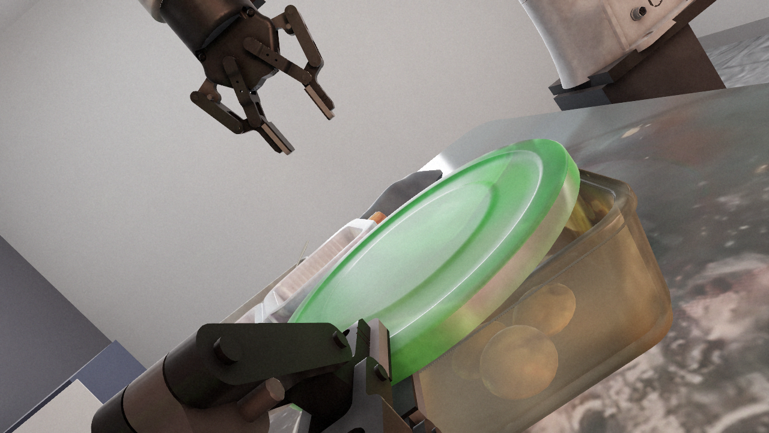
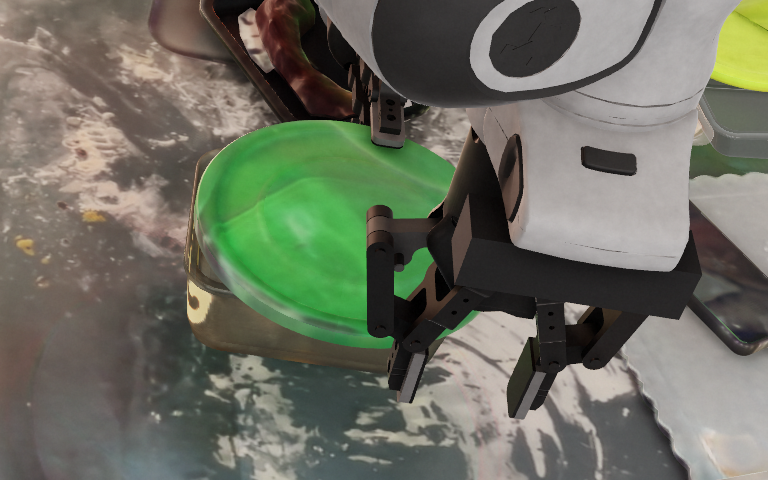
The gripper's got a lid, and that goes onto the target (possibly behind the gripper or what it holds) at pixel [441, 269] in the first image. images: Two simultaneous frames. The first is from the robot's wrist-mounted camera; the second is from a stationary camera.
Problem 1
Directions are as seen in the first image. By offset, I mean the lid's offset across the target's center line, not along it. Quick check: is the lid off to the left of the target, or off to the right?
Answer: It's off to the left.
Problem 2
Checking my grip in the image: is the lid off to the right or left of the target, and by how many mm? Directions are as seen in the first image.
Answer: Left, 9.4 mm
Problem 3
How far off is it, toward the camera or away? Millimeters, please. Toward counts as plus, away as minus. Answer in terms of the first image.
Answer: -9.7 mm
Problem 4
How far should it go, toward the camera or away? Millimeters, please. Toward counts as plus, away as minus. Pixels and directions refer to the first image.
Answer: +9.7 mm
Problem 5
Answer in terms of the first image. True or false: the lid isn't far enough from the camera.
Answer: False
